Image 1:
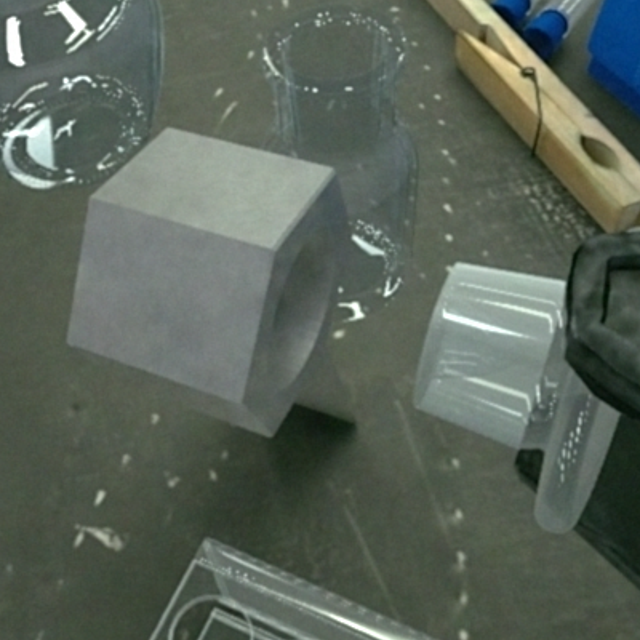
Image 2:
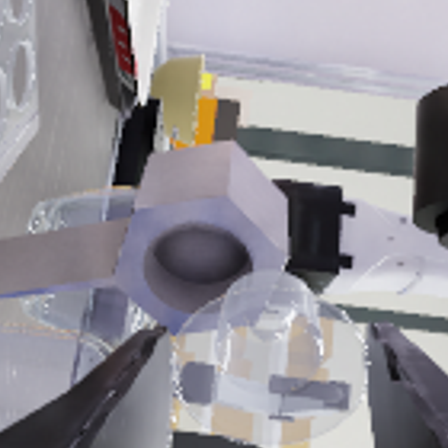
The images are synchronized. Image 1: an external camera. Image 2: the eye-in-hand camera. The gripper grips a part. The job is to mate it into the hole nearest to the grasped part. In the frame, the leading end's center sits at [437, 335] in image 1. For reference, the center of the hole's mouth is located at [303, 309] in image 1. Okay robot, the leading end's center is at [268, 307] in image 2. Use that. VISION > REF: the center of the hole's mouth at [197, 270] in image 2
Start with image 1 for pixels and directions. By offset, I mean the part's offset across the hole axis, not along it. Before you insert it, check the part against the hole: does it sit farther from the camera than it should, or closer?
Closer
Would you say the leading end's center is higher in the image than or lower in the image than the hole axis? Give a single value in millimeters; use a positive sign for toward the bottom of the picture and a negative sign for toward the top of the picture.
-2.1
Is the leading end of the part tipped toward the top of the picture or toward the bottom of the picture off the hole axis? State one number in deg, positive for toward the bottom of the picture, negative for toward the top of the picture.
+1
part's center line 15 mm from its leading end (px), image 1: [552, 368]
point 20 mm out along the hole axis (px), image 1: [421, 346]
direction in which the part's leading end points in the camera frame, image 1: [-0.91, -0.28, 0.32]
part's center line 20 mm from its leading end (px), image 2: [269, 370]
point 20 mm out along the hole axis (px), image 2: [190, 319]
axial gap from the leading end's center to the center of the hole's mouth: 24.1 mm
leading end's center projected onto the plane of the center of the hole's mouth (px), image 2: [268, 247]
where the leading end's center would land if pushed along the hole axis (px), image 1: [271, 285]
